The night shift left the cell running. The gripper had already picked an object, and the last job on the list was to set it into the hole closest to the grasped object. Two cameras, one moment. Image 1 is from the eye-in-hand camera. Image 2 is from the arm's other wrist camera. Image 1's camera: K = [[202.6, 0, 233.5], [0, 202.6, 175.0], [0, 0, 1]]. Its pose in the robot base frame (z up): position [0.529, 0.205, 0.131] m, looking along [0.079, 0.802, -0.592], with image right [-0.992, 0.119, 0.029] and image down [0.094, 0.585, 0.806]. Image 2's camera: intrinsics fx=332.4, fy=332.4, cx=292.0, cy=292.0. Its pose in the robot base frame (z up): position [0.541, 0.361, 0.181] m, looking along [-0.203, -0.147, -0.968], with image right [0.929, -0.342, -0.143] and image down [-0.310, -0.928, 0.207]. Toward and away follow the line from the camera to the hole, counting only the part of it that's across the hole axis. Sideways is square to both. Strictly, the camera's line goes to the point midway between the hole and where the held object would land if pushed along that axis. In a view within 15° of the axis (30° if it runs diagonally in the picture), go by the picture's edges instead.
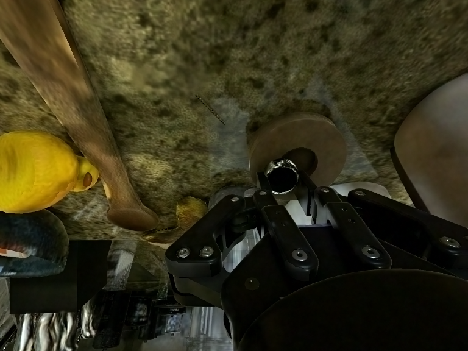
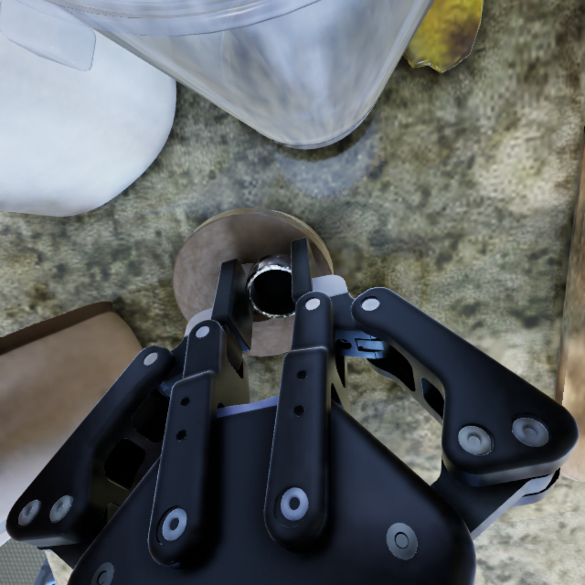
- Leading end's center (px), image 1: [279, 173]
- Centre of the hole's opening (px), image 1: [297, 165]
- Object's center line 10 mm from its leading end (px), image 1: [281, 179]
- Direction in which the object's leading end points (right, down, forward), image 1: [0.01, -0.53, 0.85]
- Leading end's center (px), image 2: [277, 280]
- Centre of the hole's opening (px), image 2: [252, 294]
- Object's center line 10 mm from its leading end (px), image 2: [276, 291]
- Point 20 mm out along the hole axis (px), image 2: [245, 316]
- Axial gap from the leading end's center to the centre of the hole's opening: 2.7 mm
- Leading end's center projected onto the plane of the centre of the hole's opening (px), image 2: [278, 277]
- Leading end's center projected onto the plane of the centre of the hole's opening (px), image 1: [279, 171]
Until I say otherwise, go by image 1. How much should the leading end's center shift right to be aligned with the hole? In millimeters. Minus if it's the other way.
+15.8
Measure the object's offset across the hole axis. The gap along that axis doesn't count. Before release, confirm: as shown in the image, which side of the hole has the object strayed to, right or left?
Left
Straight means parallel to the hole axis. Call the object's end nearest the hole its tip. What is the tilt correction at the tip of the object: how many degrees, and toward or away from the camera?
3.3° toward the camera
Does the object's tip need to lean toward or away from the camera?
It needs to lean toward the camera.
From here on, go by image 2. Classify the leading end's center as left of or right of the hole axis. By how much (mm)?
Right, 10.1 mm
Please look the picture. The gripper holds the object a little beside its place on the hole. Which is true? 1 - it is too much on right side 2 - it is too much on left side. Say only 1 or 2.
1
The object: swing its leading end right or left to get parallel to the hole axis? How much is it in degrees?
Right, 2.7 deg
